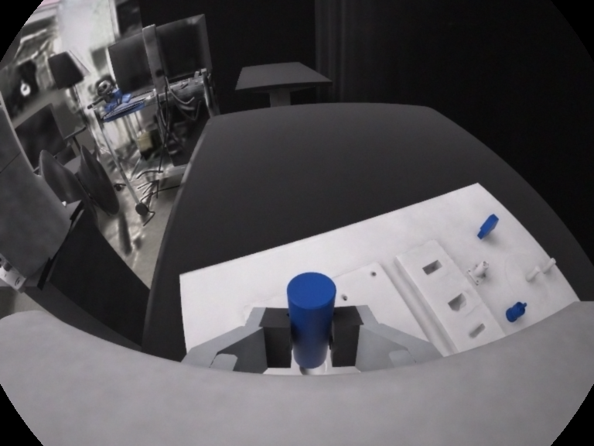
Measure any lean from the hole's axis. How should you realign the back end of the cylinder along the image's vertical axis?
Tilt it down
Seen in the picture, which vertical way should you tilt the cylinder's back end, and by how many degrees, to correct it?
Down, 13°
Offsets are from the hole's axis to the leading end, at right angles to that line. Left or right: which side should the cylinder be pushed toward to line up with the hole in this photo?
right
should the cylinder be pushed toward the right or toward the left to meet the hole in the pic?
toward the right
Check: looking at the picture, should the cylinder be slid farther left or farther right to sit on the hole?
Farther right
